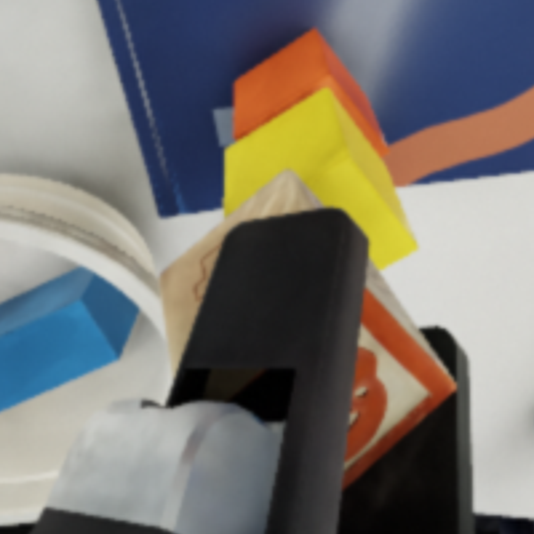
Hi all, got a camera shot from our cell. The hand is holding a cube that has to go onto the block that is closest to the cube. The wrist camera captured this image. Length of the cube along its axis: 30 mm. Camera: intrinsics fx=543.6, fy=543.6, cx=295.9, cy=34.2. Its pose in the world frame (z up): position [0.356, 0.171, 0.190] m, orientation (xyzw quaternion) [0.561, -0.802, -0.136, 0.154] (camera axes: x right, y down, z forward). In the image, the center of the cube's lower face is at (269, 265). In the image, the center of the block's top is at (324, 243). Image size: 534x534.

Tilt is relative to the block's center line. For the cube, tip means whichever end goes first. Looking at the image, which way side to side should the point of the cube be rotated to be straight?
Right

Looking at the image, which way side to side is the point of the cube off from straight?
Left

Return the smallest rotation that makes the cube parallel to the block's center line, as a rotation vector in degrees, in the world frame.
[-14, 0, 0]

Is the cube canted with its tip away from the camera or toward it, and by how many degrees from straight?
Tip away from the camera, 3.7°

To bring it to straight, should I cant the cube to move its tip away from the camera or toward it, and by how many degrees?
Tip toward the camera, 3.7°

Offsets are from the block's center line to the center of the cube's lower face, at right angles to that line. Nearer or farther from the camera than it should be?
nearer

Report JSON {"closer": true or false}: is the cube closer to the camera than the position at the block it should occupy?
{"closer": true}

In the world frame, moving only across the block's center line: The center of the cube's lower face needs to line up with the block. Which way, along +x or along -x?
-x
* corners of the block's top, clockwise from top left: (220, 235), (350, 158), (421, 251), (301, 317)
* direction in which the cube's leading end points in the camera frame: [-0.32, -0.29, 0.90]
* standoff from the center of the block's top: 0.0092 m
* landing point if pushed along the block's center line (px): (267, 229)
